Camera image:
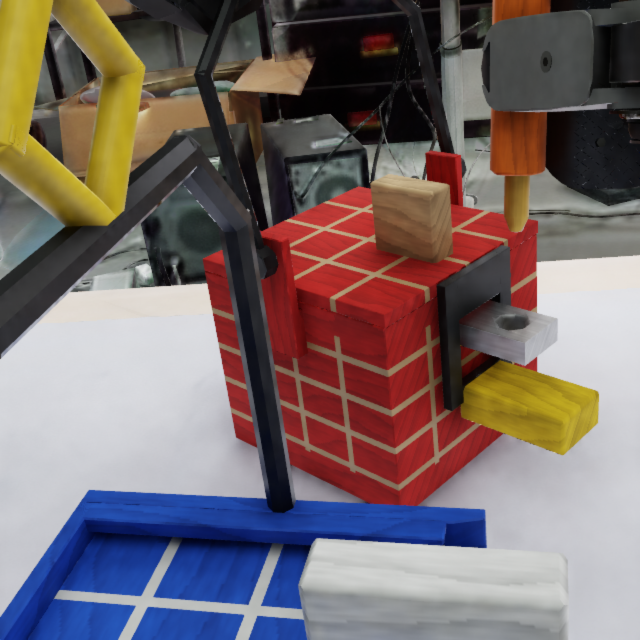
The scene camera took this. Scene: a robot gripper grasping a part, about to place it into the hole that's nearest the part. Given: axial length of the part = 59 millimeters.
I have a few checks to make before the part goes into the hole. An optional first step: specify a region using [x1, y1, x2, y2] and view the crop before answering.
[310, 50, 640, 380]
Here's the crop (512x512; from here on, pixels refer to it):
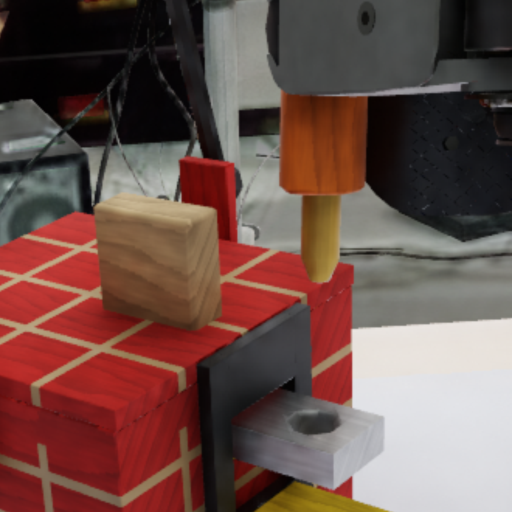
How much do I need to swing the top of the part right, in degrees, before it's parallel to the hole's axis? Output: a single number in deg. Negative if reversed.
-2
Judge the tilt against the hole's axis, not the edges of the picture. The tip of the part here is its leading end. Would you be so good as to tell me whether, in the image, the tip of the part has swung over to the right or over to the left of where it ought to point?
It has swung 2° over to the left.
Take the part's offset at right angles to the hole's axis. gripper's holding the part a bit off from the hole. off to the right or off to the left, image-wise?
to the right
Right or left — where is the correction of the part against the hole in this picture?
Left
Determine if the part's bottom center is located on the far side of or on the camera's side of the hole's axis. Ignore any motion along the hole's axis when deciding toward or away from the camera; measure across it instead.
far side
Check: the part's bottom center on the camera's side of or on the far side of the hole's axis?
far side
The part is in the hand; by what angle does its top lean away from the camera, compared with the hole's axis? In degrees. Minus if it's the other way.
13
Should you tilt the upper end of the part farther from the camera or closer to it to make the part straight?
closer
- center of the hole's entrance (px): (313, 421)
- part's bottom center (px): (319, 281)
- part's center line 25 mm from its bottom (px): (323, 130)
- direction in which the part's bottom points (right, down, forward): [0.03, 0.97, 0.26]
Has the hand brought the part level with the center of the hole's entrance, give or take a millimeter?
no
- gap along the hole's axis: 23 mm
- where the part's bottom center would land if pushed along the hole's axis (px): (321, 400)
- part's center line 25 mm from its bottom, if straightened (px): (316, 136)
